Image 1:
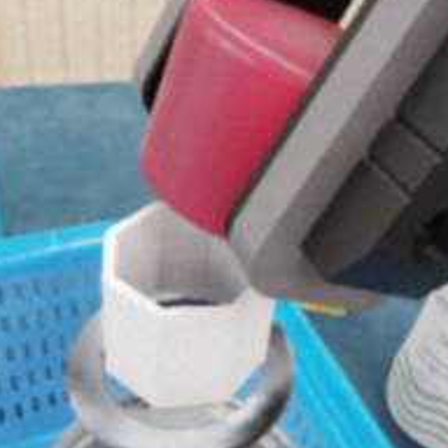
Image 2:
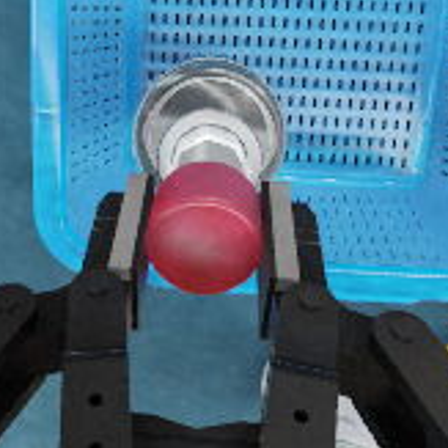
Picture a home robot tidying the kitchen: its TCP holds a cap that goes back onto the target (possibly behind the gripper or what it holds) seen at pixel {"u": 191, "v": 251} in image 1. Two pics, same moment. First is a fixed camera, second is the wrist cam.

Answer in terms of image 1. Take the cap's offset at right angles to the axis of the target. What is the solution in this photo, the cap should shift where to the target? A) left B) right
A
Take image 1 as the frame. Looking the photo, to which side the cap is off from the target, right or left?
Right
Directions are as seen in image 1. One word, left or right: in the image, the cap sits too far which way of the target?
right
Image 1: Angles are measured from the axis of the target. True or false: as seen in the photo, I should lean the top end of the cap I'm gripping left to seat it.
True
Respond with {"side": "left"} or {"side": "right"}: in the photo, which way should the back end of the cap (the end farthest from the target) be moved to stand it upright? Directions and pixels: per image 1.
{"side": "left"}
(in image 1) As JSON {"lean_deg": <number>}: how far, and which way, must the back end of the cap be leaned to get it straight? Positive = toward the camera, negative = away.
{"lean_deg": 5}
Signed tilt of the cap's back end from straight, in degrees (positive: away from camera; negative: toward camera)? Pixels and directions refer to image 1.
+5°
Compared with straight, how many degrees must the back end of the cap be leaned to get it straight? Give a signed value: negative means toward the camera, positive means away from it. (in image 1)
-5°
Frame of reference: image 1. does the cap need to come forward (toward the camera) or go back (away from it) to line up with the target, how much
forward, 2.9 mm
